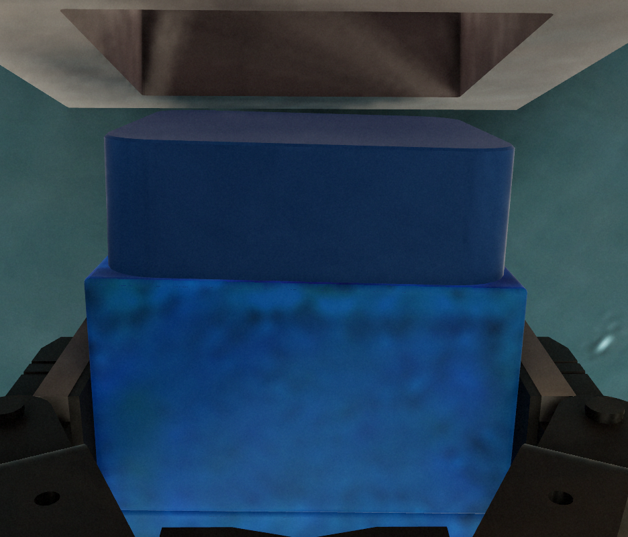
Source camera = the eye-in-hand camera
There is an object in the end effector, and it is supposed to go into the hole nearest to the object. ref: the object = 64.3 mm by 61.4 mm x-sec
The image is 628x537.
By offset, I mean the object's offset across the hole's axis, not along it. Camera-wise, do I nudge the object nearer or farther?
nearer

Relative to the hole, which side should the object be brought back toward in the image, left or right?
Left

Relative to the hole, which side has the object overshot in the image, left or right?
Right

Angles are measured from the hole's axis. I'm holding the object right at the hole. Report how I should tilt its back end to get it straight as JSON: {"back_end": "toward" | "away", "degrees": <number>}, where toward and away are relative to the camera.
{"back_end": "toward", "degrees": 13.2}

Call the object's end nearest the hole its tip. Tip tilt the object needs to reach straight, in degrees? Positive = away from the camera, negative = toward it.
+13.2°
